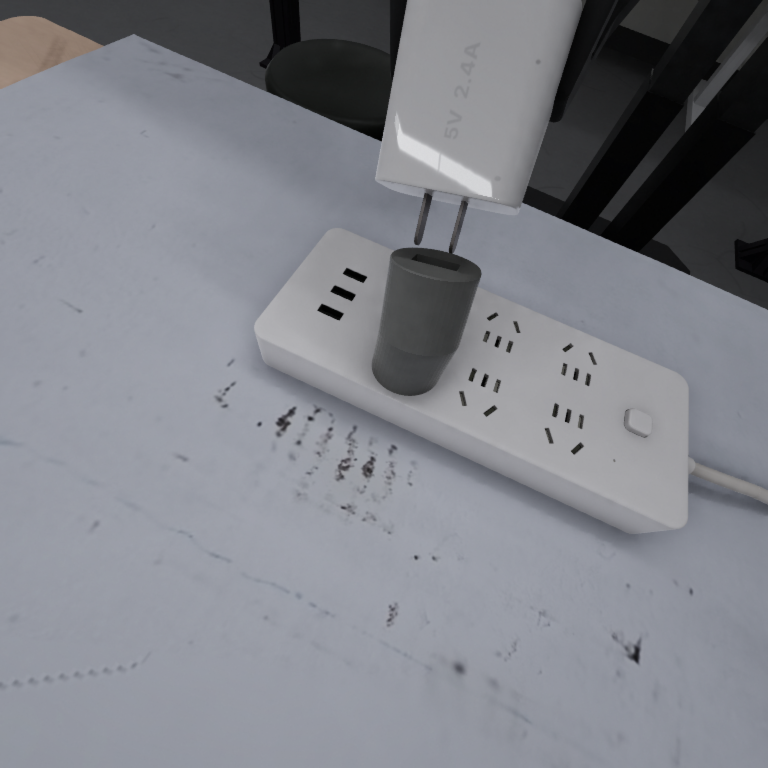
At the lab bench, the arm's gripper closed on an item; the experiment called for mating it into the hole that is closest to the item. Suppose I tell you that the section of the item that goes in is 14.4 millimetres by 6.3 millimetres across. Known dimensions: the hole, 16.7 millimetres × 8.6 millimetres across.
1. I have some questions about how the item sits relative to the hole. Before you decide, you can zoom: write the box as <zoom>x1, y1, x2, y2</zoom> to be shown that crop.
<zoom>260, 110, 540, 390</zoom>
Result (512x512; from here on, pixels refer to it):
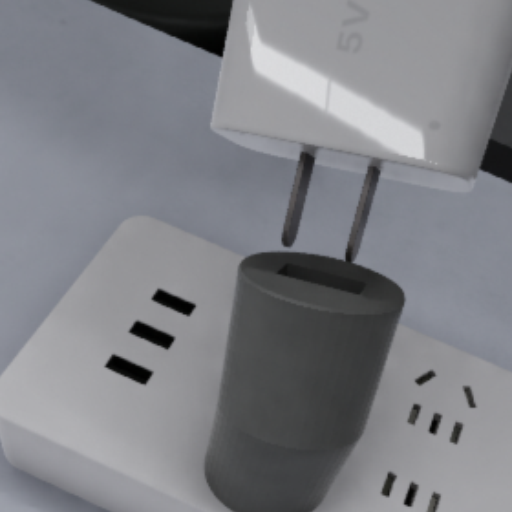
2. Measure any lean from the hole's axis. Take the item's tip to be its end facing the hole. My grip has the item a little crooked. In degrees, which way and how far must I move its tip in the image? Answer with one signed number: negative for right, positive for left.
-2°
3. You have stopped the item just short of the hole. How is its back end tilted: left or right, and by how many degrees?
Right, 2°
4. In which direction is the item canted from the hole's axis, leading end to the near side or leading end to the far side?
Near side
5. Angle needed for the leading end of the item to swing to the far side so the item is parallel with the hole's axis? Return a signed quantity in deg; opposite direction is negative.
13
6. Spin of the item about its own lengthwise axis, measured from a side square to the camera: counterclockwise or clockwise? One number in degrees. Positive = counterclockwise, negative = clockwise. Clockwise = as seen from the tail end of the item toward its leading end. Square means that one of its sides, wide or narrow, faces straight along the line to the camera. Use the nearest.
-14
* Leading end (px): (317, 254)
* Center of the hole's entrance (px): (322, 278)
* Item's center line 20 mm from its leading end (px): (346, 142)
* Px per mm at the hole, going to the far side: 1.5
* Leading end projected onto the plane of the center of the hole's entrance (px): (313, 271)
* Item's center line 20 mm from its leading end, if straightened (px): (342, 141)
